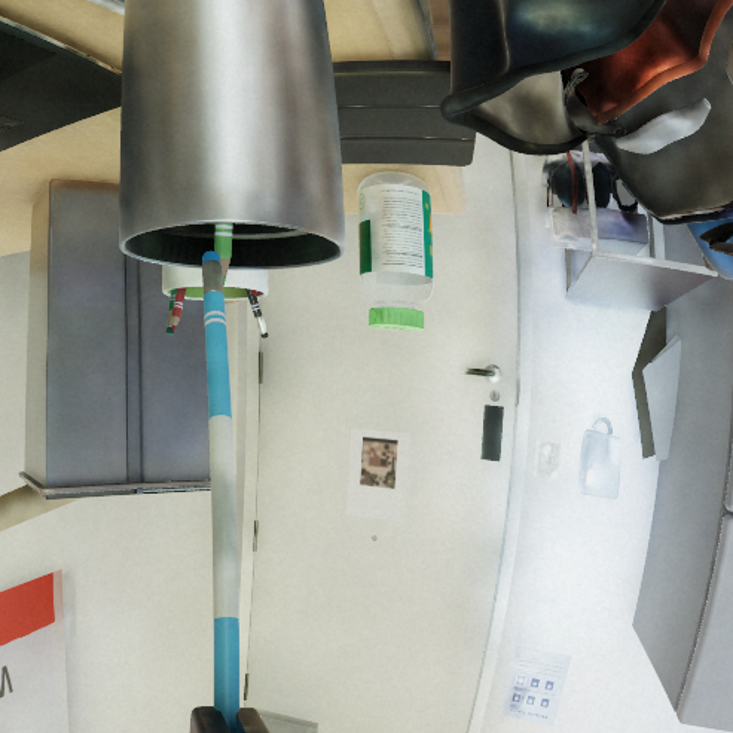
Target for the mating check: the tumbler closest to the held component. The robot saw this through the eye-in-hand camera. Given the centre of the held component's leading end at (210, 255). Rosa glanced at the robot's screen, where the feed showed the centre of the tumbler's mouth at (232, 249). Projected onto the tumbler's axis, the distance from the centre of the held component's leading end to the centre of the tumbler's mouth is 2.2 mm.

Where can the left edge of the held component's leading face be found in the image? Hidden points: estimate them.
(202, 255)

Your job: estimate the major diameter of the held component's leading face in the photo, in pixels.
17

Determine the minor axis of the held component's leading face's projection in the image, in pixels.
12

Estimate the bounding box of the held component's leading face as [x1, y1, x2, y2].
[202, 249, 219, 261]

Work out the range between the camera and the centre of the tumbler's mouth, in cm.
23.3 cm

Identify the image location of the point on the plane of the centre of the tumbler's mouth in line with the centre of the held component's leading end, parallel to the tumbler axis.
(210, 249)

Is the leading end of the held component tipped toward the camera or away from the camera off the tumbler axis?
Away

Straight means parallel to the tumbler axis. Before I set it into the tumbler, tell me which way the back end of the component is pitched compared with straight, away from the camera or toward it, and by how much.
Toward the camera by 32°
